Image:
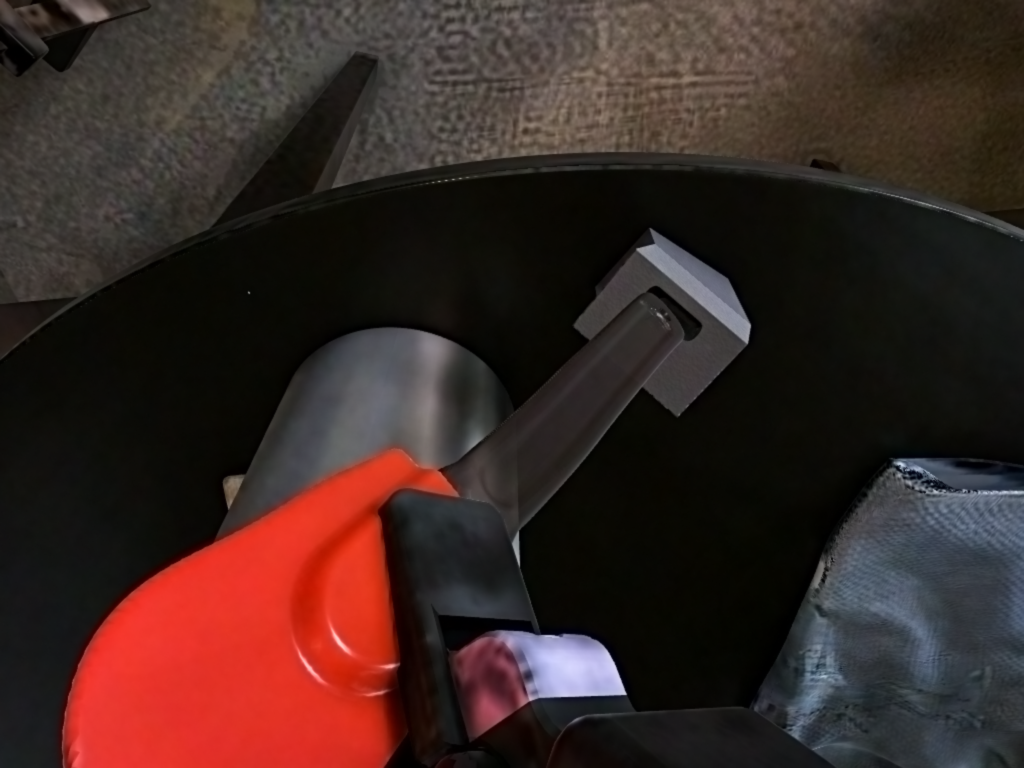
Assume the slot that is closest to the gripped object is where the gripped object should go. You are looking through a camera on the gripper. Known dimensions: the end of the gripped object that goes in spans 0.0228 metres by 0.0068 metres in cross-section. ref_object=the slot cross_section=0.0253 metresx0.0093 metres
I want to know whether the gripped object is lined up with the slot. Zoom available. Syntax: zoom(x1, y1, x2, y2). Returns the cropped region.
zoom(590, 260, 730, 400)
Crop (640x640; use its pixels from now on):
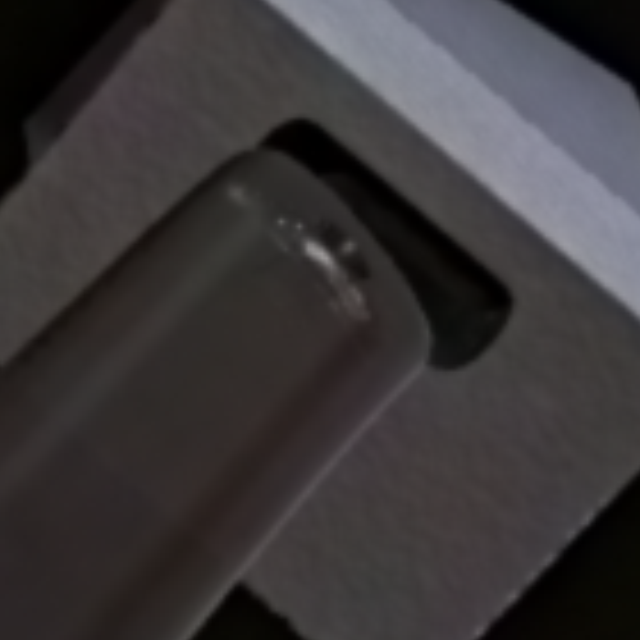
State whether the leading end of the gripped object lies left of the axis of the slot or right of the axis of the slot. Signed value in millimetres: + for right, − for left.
-2.3
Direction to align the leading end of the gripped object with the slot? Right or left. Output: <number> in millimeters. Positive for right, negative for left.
2.3
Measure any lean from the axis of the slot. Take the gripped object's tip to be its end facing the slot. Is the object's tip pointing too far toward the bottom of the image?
No
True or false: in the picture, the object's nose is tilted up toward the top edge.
True
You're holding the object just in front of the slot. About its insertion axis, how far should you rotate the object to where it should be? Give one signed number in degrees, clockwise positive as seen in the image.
-9°
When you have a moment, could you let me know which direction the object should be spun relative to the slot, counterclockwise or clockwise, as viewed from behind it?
Counterclockwise
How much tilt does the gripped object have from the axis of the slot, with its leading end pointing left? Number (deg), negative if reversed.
-4
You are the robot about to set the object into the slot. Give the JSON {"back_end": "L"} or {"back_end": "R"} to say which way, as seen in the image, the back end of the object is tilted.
{"back_end": "L"}
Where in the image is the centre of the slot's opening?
[373, 245]
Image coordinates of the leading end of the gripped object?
[340, 249]
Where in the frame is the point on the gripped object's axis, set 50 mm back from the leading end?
[195, 395]
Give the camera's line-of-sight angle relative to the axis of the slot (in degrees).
10 degrees
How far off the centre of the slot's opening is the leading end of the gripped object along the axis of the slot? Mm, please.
Can't tell exactly when looking along the axis: about 0 to 24 mm. A look from the side would settle it.
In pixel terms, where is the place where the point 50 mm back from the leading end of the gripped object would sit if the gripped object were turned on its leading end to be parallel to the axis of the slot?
[244, 341]
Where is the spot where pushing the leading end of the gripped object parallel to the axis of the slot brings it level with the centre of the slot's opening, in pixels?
[345, 244]
